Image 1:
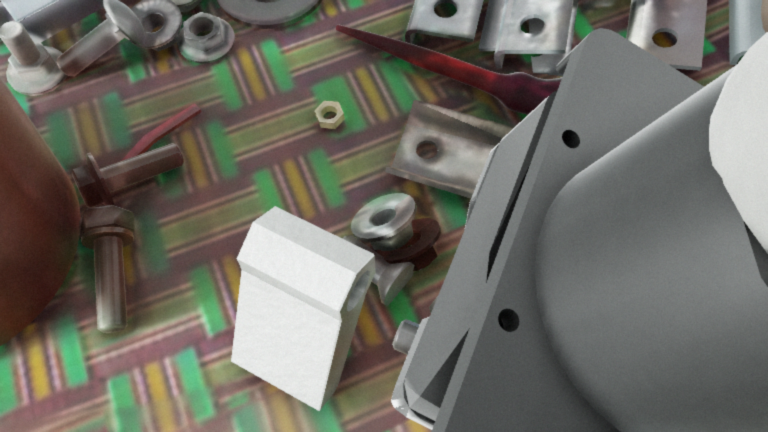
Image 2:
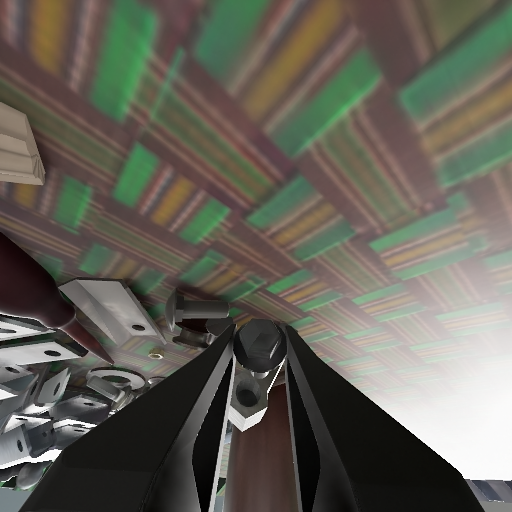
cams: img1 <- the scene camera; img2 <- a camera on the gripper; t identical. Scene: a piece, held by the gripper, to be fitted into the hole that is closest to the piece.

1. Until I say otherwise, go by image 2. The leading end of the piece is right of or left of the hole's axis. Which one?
Right
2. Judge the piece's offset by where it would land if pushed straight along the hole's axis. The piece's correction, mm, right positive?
-2.6 mm
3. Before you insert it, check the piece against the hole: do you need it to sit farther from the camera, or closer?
Closer
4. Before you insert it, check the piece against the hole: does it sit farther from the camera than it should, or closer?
Farther
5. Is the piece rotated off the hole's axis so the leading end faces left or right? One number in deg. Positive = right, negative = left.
6
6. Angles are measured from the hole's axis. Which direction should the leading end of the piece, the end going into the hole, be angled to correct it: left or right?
left
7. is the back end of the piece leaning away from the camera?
yes
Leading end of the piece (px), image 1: x=397, y=332
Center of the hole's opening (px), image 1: x=358, y=290
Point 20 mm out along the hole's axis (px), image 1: x=414, y=319
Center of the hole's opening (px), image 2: x=248, y=392
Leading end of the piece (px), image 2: x=259, y=369
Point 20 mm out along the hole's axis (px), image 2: x=251, y=380
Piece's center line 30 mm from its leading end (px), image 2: x=260, y=340
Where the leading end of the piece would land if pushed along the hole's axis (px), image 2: x=256, y=379
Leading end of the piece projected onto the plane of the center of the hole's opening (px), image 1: x=353, y=310
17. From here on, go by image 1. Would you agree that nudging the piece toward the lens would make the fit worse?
No
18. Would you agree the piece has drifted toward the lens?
No
